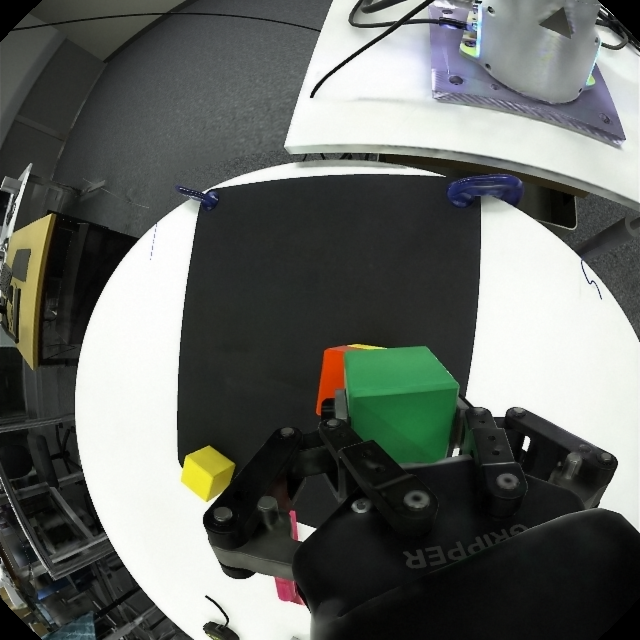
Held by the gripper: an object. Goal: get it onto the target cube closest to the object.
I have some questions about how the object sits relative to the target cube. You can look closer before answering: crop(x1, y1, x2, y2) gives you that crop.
crop(270, 260, 500, 490)
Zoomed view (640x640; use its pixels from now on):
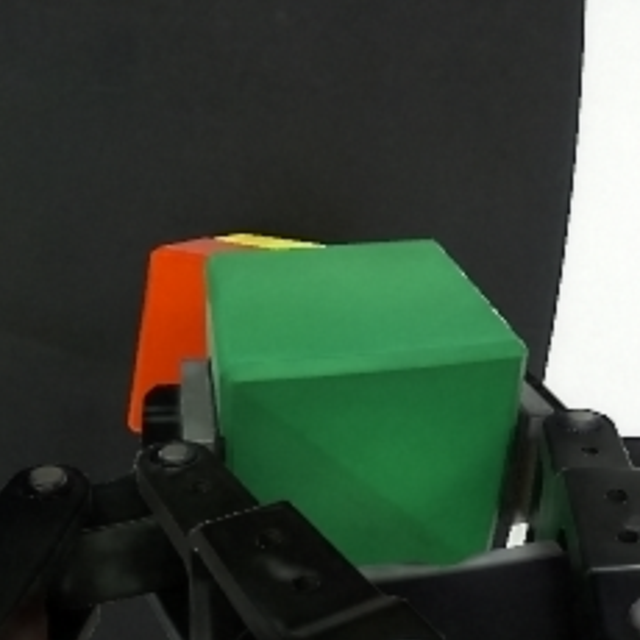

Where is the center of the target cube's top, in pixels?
[230, 360]

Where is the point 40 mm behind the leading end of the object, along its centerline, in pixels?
[361, 456]

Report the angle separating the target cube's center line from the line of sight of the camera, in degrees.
17°

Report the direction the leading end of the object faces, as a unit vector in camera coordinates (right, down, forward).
[0.02, -0.27, 0.96]

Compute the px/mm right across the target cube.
3.9

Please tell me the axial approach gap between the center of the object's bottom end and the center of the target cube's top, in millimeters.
20.0 mm

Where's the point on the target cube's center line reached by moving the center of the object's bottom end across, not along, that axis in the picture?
[209, 376]

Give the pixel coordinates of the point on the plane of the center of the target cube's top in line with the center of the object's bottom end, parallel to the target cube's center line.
[331, 334]

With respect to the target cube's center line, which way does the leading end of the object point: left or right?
left

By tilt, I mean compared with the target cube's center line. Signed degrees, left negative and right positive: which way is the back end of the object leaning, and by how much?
+18°

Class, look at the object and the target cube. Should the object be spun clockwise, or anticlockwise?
clockwise

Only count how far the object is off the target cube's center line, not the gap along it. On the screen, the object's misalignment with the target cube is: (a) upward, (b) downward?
(a) upward

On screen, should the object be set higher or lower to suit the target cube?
lower

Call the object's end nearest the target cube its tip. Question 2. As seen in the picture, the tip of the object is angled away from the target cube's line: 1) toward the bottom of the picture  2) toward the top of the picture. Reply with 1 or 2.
2

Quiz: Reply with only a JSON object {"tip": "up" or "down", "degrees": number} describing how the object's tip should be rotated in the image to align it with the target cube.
{"tip": "down", "degrees": 18}
